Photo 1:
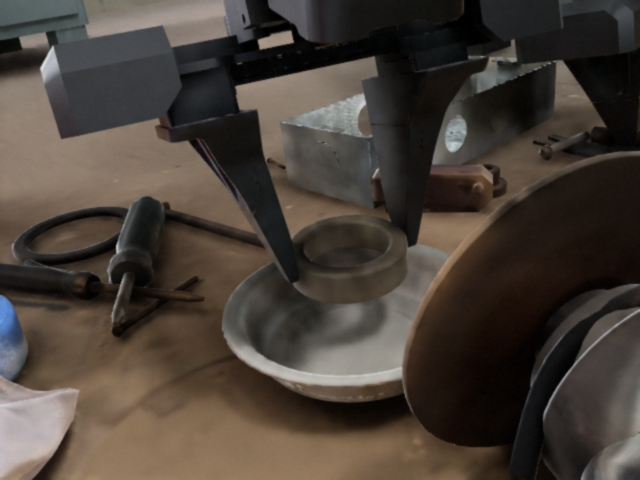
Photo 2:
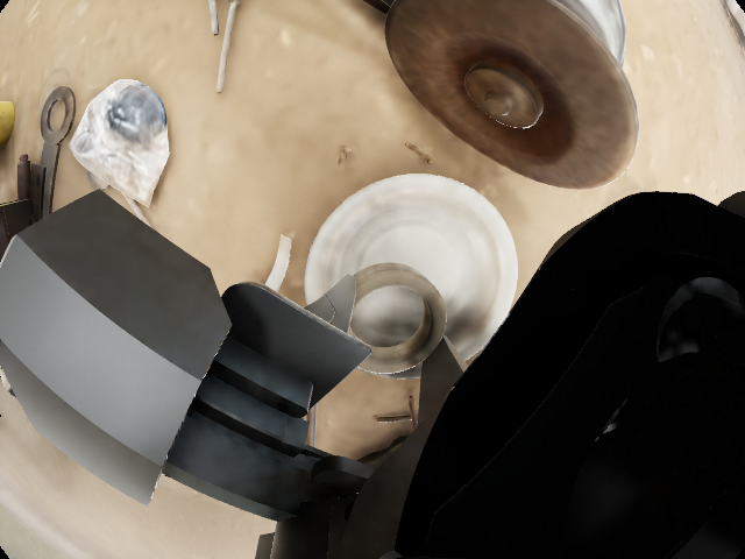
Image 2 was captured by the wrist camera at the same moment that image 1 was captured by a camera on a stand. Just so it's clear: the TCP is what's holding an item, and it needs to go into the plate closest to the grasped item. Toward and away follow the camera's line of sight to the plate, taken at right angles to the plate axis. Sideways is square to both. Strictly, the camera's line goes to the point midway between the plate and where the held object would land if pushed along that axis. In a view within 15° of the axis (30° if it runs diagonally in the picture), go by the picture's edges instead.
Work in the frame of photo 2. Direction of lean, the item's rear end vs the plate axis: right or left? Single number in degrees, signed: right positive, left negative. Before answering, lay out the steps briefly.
Leading end at [386, 313]
10 mm back along its center line: [390, 322]
If it were straight, that would be at [389, 323]
The difference has a component of 1.6 px right
At about 2.3 px/mm, that's 1.6 / 2.3 = 0.7 mm
Its rear end leans asin(0.7 / 10) = 4° that way, so its leading end points left
Answer: 4

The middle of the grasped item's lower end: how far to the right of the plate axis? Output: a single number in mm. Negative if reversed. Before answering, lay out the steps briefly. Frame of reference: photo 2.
Leading end at [386, 313], plate at [418, 289]
Gap along the axis ≈ 2.6 mm
Pushed straight in, it lands at [385, 311]
Its miss has a component of 38.1 px left
Scale that way ≈ 2.15 px/mm
Offset = 38.1 / 2.15 = 17.7 mm
Answer: -17.7

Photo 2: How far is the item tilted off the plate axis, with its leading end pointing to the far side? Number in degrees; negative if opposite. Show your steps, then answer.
If it were straight, the item would be seen about 28° from end-on
It's seen about 26° from end-on
Its rear end leans 28 - 26 = 2° to the near side, so its leading end points to the far side
Answer: 2

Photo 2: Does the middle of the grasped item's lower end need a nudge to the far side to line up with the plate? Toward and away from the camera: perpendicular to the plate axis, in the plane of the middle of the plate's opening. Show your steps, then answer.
Photo 2: leading end at [386, 313], plate at [418, 289]
Photo 1: leading end at [349, 270], plate at [353, 298]
Let g be the gap along the axis, d the offset away from photo 2's camera, and s the offset to the right in photo 2
s ≈ -17.7 mm
In photo 2 it looks 2.5 mm out along the axis: 0.44 g + 0.89 d + 0.13 s = 2.5
In photo 1 it looks 11.7 mm out along the axis: 0.85 g + 0.1 d - 0.51 s = 11.7
Solving: g = 2.7 mm, d = 4.1 mm
Answer: no
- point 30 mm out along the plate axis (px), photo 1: [346, 229]
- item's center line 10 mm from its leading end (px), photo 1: [347, 250]
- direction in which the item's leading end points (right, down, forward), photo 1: [0.11, 0.86, 0.50]
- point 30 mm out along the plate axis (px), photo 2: [434, 319]
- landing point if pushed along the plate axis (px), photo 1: [349, 275]

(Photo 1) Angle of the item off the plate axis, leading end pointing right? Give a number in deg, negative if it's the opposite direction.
0

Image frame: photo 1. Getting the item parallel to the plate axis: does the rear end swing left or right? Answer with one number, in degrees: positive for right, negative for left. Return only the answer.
0

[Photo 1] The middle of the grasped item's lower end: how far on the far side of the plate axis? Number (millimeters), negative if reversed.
18.2

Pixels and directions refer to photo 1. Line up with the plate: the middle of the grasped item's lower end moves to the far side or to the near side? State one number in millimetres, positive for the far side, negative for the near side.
-18.2
